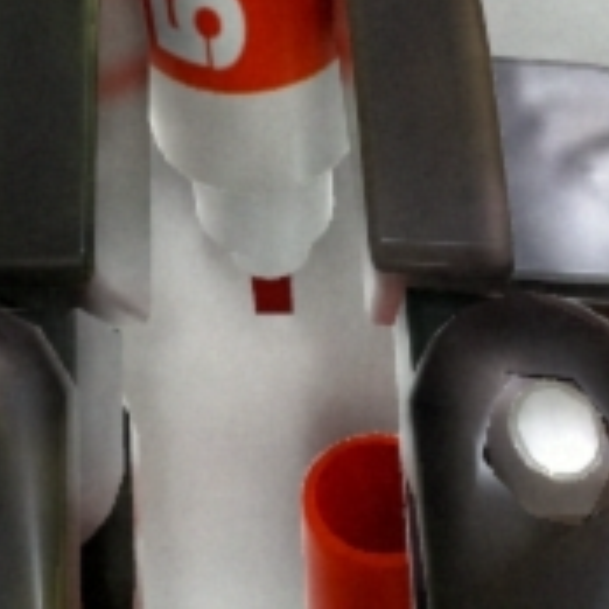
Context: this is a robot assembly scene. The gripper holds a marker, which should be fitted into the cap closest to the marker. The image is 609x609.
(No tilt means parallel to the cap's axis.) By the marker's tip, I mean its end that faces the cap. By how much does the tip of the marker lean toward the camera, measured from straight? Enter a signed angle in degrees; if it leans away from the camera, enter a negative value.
-10°

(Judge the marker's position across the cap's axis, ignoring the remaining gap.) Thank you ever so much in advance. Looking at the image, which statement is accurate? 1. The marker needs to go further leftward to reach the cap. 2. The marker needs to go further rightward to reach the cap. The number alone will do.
2

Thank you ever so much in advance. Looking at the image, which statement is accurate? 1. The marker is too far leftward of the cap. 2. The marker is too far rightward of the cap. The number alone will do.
1

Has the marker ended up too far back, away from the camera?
No

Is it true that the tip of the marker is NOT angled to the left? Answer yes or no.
no

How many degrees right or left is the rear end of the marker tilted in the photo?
2° right.

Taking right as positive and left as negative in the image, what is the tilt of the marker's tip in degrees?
-2°
